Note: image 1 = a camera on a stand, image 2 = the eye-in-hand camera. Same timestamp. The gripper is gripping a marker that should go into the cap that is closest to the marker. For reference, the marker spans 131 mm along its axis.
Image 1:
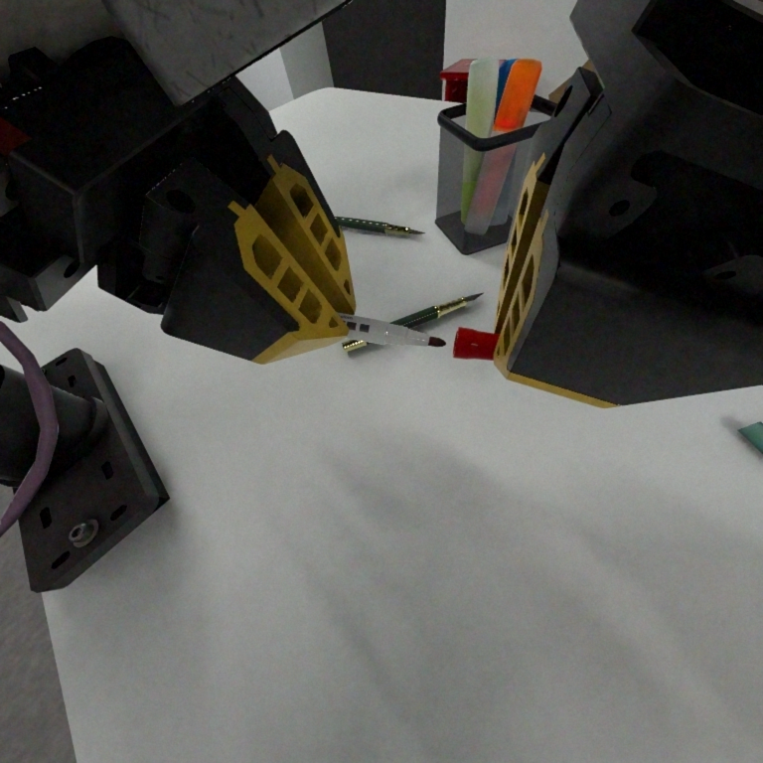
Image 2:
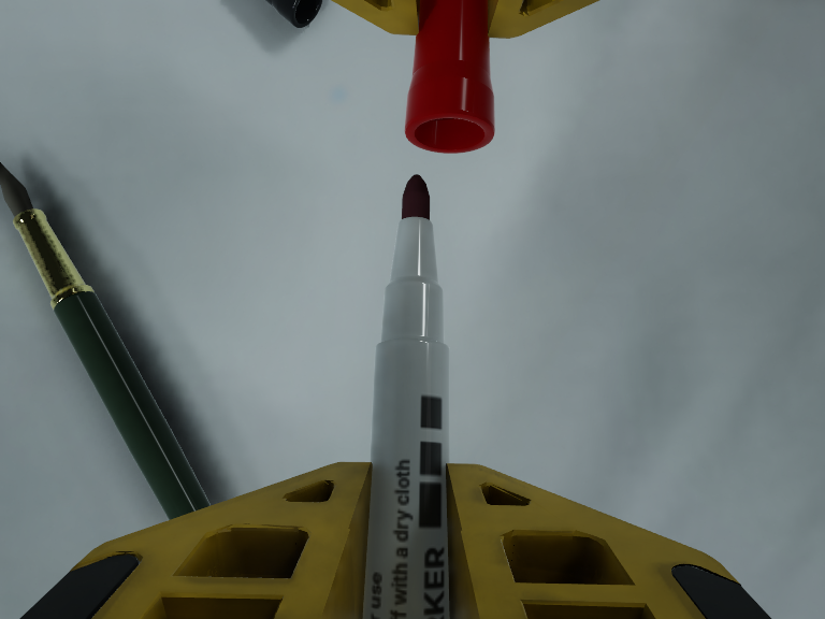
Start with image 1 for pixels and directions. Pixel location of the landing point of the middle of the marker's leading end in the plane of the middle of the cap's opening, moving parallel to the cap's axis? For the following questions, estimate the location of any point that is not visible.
[453, 344]
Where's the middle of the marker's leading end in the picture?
[446, 343]
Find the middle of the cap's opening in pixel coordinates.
[455, 342]
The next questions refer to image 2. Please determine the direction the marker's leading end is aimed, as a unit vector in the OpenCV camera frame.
[0.02, -0.96, 0.28]
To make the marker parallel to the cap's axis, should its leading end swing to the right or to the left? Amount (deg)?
1° right
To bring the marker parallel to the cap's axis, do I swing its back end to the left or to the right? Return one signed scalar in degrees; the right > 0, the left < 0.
-1
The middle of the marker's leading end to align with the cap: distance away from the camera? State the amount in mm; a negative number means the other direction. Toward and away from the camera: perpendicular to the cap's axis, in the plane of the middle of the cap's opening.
-8.0
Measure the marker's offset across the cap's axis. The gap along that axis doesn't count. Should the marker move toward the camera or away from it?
toward
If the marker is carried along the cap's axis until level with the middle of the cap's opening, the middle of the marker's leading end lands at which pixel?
[417, 155]
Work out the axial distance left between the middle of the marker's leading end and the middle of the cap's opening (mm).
3.5
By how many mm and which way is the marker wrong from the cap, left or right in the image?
5.0 mm left
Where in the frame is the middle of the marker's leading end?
[416, 175]
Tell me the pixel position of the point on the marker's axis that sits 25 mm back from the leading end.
[413, 321]
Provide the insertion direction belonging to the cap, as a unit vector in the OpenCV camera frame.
[0.04, -0.98, 0.19]
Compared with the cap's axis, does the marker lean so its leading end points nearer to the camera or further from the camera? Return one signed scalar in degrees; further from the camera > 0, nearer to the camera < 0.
6
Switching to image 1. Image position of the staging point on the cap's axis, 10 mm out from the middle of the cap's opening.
[432, 339]
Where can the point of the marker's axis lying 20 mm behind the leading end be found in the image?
[405, 336]
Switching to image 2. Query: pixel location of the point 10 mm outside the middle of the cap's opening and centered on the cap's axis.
[447, 197]
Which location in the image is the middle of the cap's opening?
[449, 135]
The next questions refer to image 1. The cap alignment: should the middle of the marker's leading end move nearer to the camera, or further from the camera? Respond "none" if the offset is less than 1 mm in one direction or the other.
Nearer
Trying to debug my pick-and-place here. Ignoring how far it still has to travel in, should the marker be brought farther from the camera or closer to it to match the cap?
Closer
